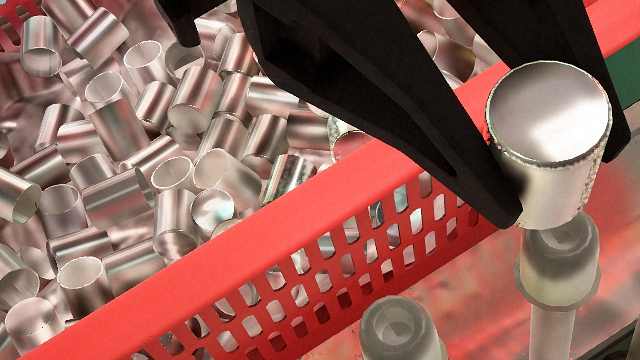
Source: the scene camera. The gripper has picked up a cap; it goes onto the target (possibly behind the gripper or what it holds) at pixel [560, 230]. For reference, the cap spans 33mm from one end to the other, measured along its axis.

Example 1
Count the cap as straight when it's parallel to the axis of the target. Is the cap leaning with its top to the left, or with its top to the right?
Top to the right
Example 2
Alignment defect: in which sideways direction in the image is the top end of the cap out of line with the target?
Right
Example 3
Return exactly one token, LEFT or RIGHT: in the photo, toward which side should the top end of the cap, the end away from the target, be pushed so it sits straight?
LEFT
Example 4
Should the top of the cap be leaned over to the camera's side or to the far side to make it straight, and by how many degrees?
To the far side, 5 degrees.
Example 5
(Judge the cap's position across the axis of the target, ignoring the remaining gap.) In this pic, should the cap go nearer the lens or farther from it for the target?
Farther
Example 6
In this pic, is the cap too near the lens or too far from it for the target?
Too near
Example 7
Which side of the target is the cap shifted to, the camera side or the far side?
The camera side, 5 mm.
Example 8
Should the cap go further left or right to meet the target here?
right
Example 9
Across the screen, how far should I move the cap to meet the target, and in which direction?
7 mm to the right
